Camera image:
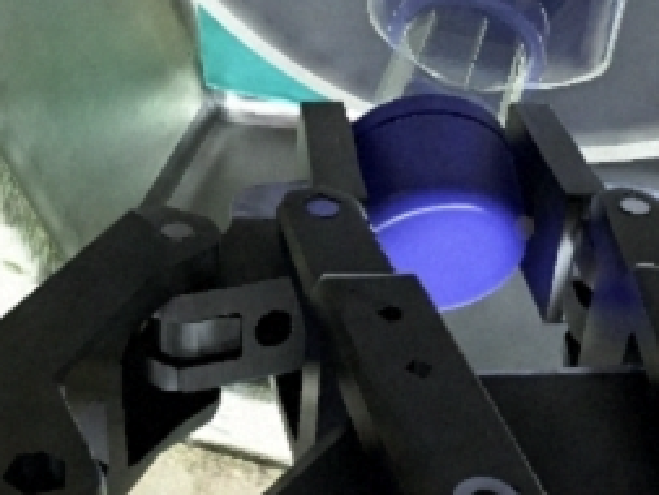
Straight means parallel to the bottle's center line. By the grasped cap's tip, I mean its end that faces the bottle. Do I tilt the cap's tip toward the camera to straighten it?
Yes.
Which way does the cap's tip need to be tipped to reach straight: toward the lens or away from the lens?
Toward the lens, by 8.6°.
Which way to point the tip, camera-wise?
Toward the camera.
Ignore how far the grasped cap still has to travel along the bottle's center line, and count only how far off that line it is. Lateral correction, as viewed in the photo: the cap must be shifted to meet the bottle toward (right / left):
Right
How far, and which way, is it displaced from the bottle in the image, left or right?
1 mm left
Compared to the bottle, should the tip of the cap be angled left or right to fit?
Right.
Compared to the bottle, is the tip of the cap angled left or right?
Left.
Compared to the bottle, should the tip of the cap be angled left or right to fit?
Right.
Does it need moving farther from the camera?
Yes.
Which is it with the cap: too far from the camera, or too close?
Too close to the camera, 2 mm.
